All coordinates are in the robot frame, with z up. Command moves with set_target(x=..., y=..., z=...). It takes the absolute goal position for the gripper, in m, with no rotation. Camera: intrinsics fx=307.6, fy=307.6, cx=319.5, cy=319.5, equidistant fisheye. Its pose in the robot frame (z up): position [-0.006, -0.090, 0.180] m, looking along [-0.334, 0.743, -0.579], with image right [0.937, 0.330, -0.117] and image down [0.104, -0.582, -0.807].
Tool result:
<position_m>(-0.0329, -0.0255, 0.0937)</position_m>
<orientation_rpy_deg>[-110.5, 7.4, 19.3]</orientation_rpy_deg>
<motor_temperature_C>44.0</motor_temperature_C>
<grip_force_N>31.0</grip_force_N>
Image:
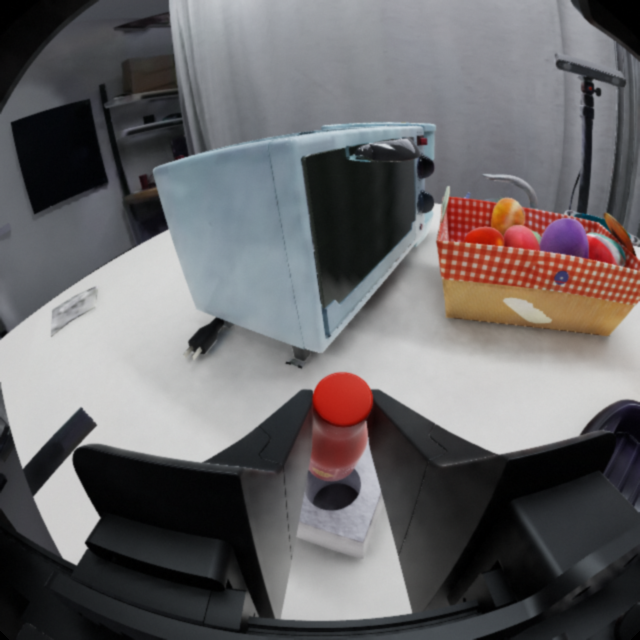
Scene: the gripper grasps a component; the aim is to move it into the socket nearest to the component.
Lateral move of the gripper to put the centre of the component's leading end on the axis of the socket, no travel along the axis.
set_target(x=-0.0280, y=-0.0393, z=0.0937)
